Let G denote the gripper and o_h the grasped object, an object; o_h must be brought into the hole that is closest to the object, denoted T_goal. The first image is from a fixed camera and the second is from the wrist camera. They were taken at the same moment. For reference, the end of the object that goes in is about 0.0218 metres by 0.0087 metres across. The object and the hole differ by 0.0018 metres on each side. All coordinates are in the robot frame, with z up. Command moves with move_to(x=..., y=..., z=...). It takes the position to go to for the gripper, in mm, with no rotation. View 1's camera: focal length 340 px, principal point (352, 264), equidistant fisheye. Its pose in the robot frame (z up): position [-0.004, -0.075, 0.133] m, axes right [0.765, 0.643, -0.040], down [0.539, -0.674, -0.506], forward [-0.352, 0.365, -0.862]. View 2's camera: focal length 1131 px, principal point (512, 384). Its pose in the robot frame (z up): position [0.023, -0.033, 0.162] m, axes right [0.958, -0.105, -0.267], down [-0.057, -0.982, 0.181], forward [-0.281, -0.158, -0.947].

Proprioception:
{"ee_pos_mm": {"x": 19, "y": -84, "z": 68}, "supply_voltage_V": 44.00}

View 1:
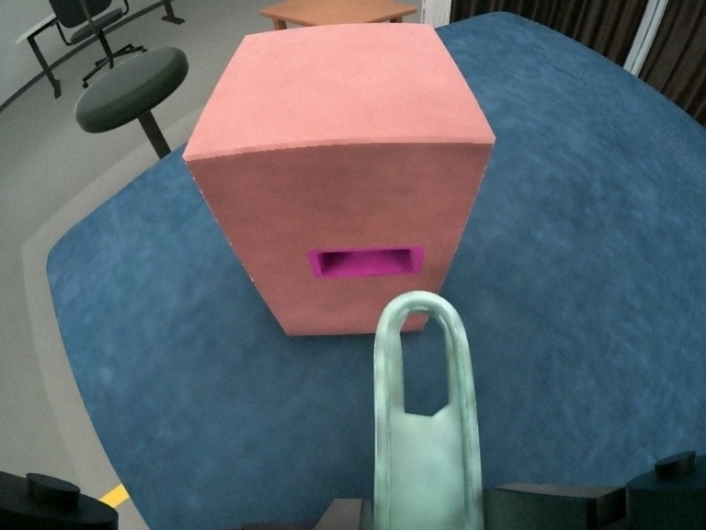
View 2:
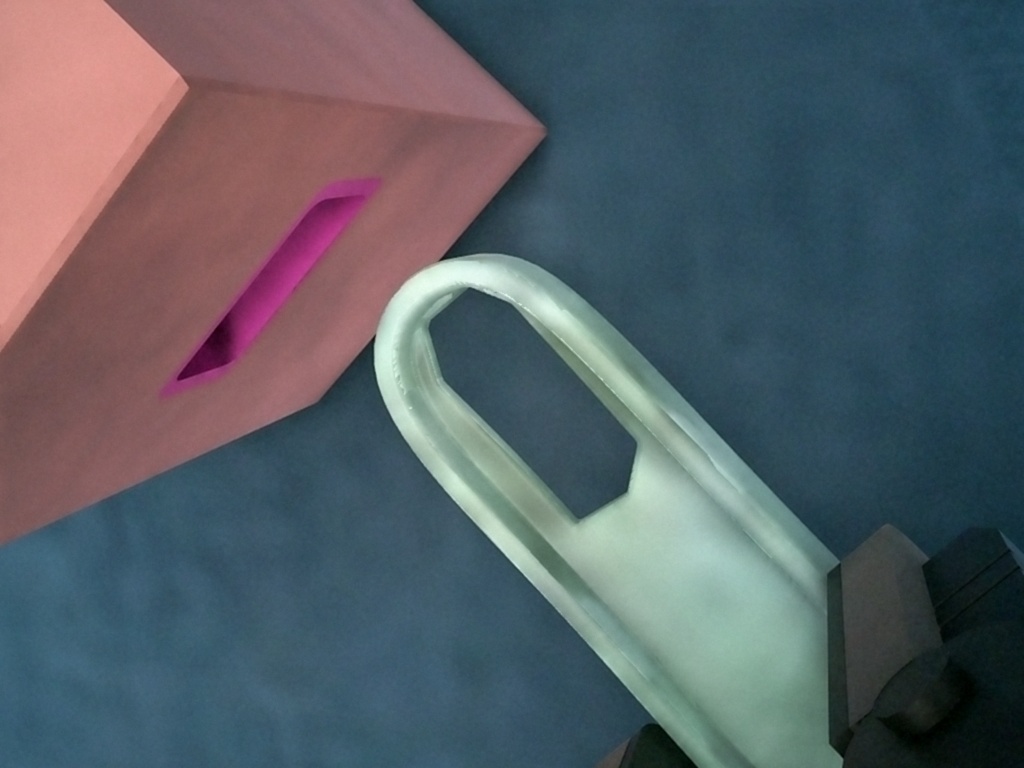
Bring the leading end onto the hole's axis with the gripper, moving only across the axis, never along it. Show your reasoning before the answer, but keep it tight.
Now at {"x": 19, "y": -84, "z": 68}
Move by {"x": -8, "y": -8, "z": -2}
x: 19 - 8 = 11
y: -84 - 8 = -92
z: 68 - 2 = 66
So: move_to(x=11, y=-92, z=66)
